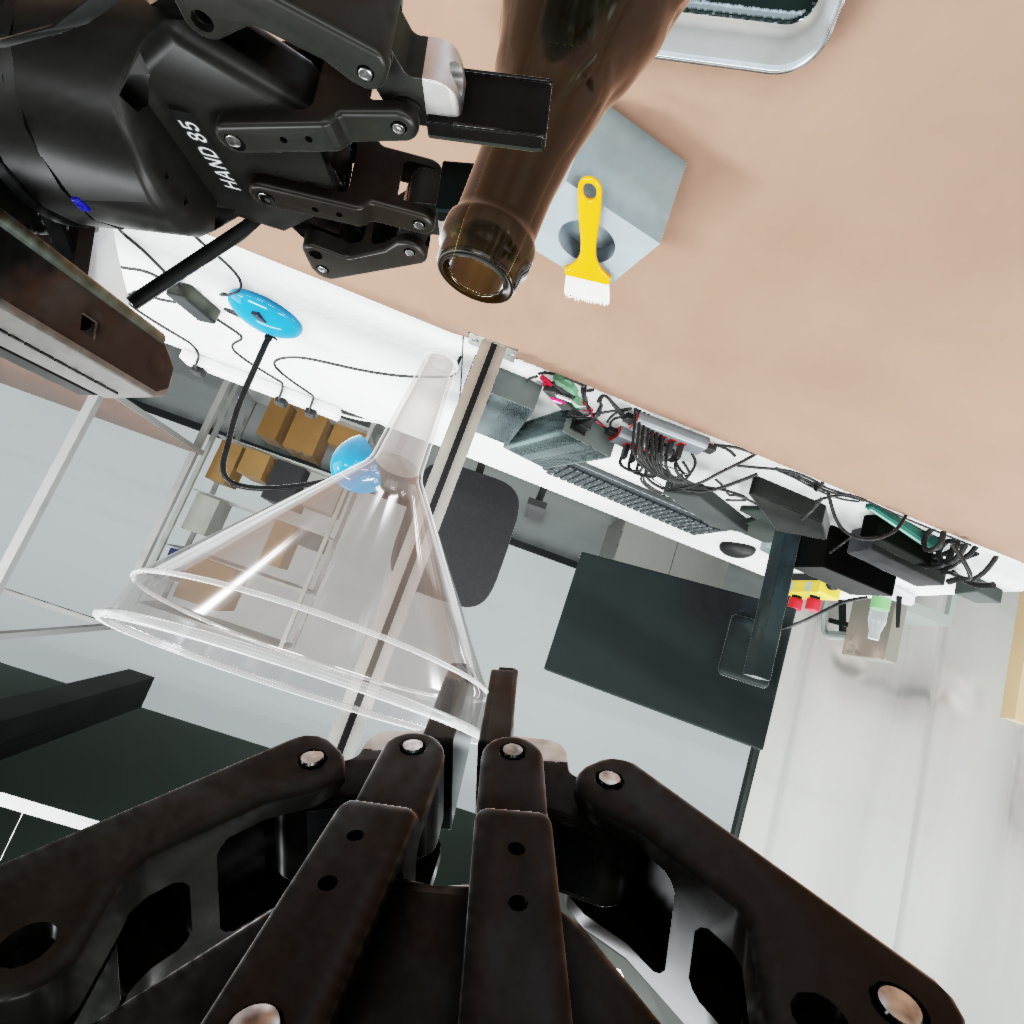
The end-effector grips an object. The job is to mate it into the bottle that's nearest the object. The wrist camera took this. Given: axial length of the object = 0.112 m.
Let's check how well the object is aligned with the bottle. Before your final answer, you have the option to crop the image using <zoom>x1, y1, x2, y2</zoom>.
<zoom>310, 200, 600, 490</zoom>
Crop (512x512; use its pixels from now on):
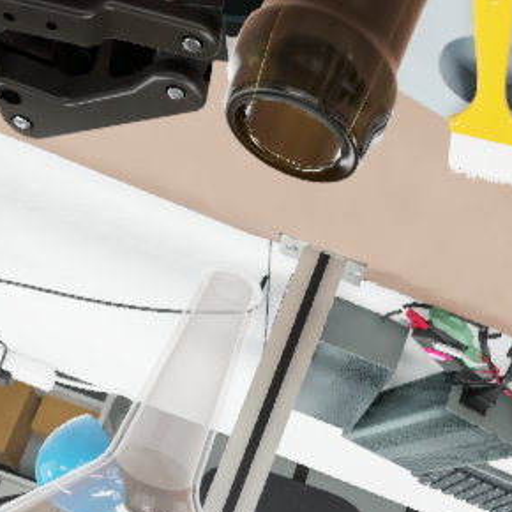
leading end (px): (232, 283)
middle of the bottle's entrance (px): (291, 137)
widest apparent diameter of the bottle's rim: 106 px
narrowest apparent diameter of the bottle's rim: 55 px
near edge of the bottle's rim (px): (302, 110)
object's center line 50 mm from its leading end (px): (137, 503)
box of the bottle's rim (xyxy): [243, 101, 340, 171]
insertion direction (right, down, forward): [0.32, -0.93, 0.19]
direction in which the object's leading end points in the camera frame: [0.27, -0.86, 0.42]
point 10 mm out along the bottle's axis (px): (274, 181)
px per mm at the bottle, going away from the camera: 2.8
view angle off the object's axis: 53 degrees
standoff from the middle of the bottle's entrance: 31.3 mm
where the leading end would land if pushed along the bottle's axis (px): (287, 145)
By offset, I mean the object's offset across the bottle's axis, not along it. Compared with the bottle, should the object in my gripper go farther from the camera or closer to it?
It should go closer to the camera.
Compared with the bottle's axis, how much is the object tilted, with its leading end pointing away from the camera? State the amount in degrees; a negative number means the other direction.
14
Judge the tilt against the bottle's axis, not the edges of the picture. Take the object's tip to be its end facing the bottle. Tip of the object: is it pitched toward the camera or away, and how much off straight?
Away, 14°
